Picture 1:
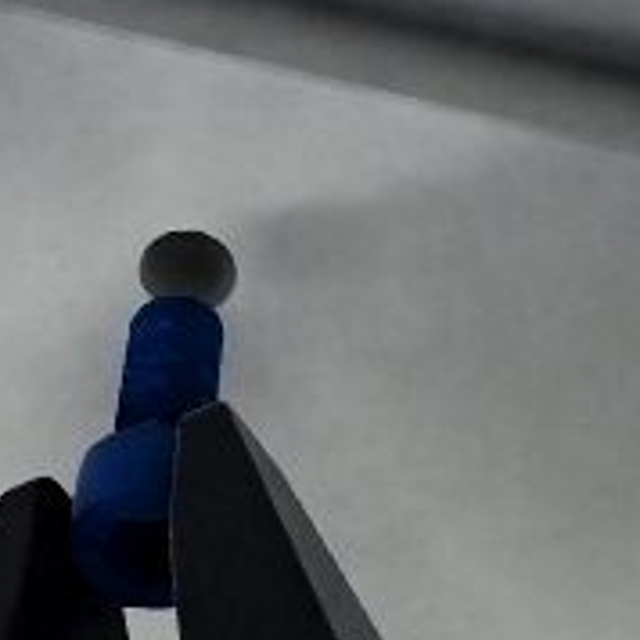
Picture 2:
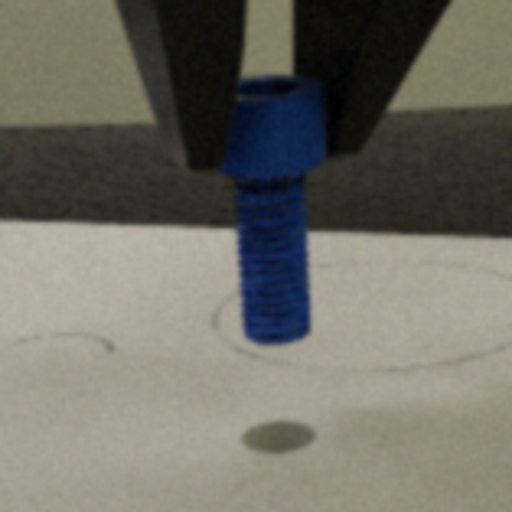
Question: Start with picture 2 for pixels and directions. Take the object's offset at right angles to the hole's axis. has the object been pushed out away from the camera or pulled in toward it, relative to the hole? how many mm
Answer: pushed out away from the camera, 2.4 mm

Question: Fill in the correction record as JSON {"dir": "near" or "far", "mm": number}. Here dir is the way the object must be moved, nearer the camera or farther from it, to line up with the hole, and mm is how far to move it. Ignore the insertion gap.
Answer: {"dir": "near", "mm": 2.4}

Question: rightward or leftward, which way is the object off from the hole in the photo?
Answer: rightward

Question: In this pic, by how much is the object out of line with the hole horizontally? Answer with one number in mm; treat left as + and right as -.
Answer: -0.7 mm

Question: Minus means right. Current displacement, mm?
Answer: -0.7 mm

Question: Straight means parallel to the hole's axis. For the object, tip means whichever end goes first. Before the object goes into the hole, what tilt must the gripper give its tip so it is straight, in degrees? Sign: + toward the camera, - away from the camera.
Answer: +3°
